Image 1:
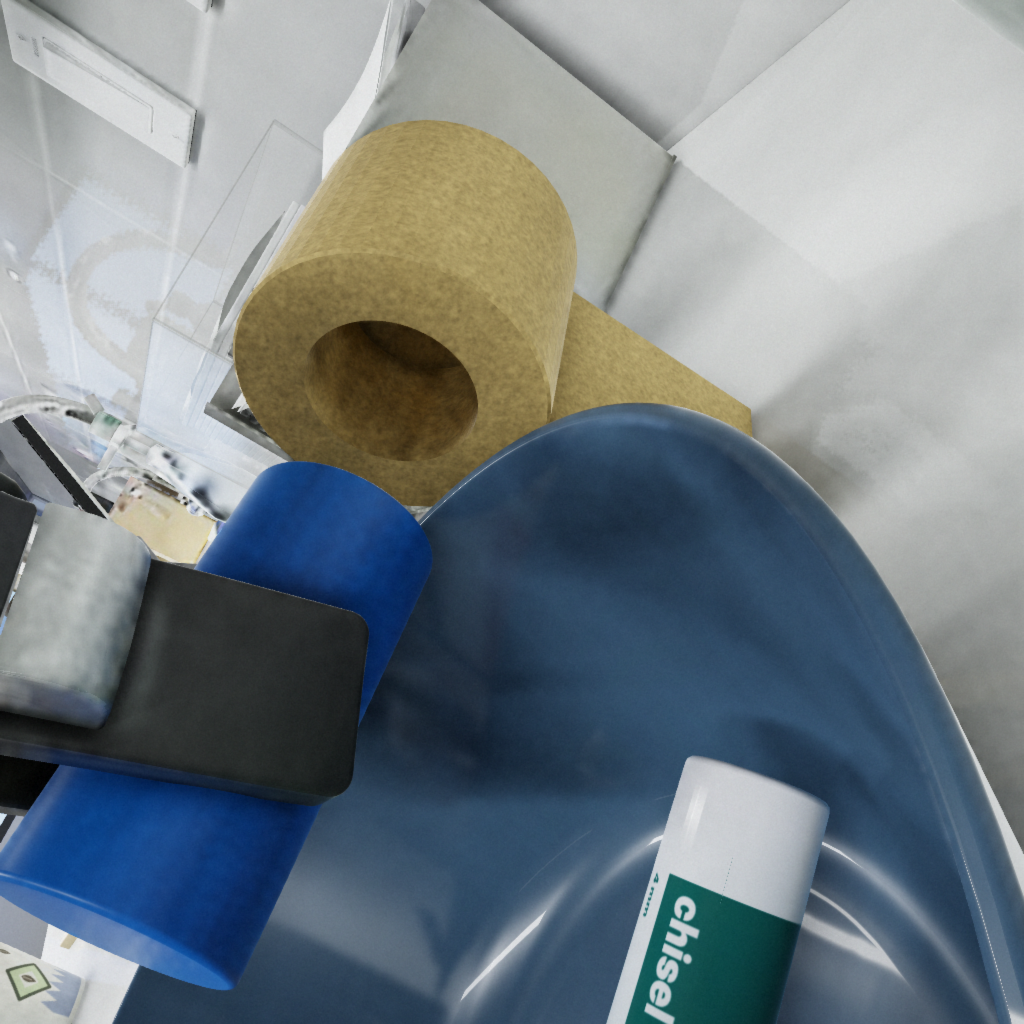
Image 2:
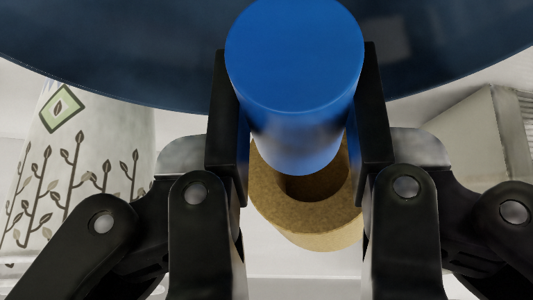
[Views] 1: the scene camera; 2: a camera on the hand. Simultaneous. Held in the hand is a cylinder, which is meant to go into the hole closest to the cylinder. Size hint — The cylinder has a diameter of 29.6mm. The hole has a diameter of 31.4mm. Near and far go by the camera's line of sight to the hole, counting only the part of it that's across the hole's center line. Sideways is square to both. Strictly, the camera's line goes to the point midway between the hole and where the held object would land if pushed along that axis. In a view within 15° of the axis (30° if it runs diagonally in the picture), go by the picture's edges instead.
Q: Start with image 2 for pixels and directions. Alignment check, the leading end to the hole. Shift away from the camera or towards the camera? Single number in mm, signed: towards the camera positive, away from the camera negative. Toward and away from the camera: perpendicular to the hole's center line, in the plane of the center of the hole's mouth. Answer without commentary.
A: 0.5
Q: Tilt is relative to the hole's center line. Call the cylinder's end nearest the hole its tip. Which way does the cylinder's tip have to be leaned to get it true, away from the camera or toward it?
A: Toward
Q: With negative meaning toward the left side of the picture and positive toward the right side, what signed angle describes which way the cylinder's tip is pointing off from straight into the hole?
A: -5.5°
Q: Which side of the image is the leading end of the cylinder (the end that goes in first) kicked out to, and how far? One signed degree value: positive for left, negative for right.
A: 5.5°
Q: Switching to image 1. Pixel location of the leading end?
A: (343, 529)
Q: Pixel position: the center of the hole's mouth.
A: (390, 395)
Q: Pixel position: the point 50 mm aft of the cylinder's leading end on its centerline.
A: (163, 845)
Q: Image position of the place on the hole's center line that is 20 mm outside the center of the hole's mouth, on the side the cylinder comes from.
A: (360, 474)
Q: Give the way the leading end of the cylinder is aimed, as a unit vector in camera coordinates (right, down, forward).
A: [0.30, -0.73, 0.61]
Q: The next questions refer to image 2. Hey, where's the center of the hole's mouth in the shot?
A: (310, 164)
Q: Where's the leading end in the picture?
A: (297, 133)
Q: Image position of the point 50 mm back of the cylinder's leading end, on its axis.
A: (294, 69)
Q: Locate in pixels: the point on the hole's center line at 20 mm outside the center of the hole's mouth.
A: (303, 147)
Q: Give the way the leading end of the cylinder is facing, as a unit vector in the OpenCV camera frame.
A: [0.09, 0.26, 0.96]
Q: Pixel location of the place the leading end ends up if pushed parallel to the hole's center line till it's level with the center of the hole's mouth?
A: (310, 163)
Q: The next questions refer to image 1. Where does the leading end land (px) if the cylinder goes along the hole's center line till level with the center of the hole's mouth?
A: (392, 396)
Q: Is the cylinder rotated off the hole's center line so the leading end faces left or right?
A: right
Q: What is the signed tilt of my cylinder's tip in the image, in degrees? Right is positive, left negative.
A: 7.5°
